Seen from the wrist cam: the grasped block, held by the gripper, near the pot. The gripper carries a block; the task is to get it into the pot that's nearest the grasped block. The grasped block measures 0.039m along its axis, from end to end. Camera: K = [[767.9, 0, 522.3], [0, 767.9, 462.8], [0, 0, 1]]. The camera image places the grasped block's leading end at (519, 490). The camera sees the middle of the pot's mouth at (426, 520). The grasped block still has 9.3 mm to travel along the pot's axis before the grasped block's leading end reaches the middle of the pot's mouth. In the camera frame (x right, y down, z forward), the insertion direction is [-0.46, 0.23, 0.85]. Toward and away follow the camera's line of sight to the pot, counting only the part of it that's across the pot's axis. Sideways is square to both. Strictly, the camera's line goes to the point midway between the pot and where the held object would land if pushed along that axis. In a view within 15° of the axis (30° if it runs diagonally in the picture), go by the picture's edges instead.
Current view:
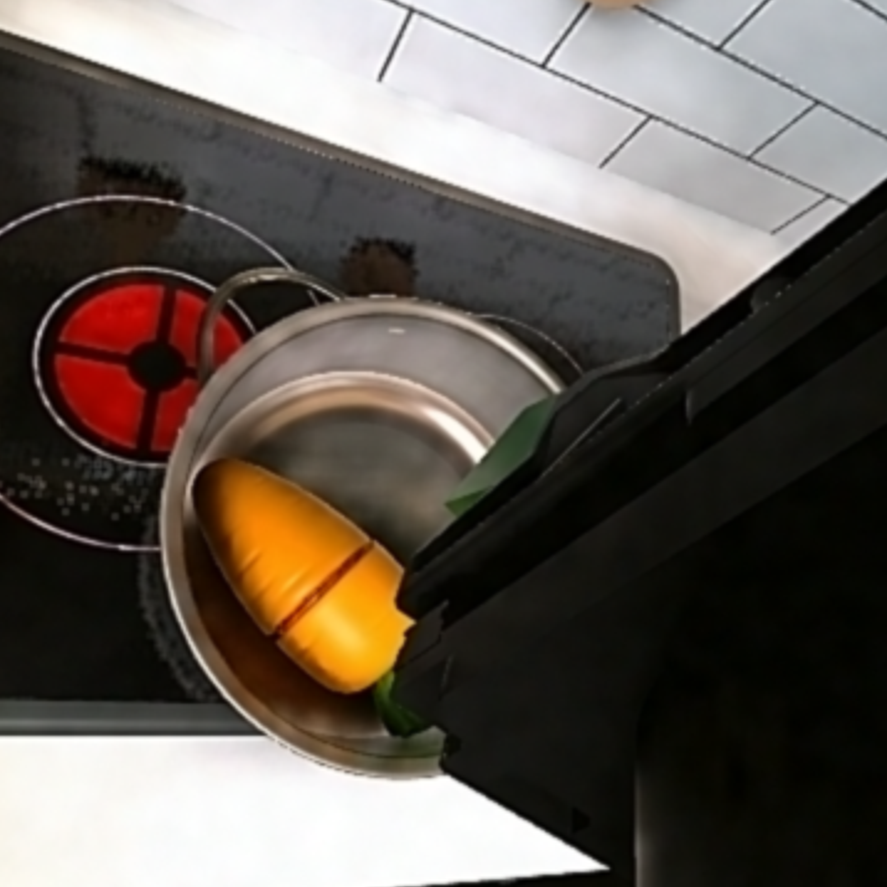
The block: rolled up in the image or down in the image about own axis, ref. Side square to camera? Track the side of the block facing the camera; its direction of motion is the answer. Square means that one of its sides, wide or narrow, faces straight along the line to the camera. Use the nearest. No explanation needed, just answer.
down
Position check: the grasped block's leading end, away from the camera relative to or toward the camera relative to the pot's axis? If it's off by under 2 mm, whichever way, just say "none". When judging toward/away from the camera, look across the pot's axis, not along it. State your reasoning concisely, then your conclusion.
Leading end at (519, 490), pot at (426, 520)
Gap along the axis ≈ 9.3 mm
Pushed straight in, it lands at (503, 497)
Its miss has a component of 79.9 px away from the camera
Scale that way ≈ 3.46 px/mm
Offset = 79.9 / 3.46 = 23.1 mm
Answer: away
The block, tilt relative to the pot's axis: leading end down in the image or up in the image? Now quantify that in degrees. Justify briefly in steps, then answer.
Leading end at (519, 490)
10 mm back along its center line: (541, 483)
If it were straight, that would be at (538, 482)
The difference has a component of 2.5 px down in the image
At about 4.04 px/mm, that's 2.5 / 4.04 = 0.6 mm
Its rear end leans asin(0.6 / 10) = 3° that way, so its leading end points up in the image
Answer: 3 degrees up
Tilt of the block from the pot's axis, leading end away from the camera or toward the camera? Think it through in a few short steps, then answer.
If it were straight, the block would be seen about 30° from end-on
It's seen about 35° from end-on
Its rear end leans 35 - 30 = 5° away from the camera, so its leading end points toward the camera
Answer: toward
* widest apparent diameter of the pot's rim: 464 px
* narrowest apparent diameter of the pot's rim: 434 px
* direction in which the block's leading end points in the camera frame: [-0.55, 0.20, 0.81]
